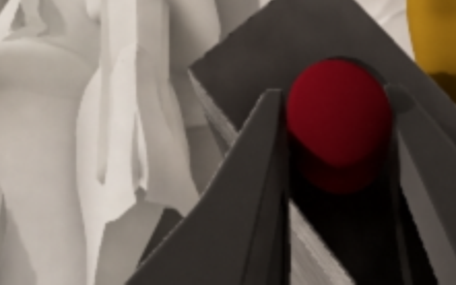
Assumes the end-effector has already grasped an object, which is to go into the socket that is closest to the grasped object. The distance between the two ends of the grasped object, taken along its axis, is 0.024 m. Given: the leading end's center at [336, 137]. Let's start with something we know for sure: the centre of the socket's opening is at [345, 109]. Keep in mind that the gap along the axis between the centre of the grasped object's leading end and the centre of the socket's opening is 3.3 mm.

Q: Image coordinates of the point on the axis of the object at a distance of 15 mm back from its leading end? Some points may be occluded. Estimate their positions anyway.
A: [345, 122]

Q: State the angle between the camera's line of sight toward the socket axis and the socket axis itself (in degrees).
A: 14.0

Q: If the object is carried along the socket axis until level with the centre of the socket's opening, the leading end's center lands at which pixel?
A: [334, 140]

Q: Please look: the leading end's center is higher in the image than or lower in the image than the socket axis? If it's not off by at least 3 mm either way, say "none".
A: lower

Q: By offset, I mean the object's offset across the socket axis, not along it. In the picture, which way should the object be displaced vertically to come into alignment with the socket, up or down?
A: Up

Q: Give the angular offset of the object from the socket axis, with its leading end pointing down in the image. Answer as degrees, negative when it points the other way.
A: -1.6

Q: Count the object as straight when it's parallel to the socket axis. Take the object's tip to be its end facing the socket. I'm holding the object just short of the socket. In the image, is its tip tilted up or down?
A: Up

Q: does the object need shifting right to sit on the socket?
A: yes

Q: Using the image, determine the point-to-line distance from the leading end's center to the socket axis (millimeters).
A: 5.8
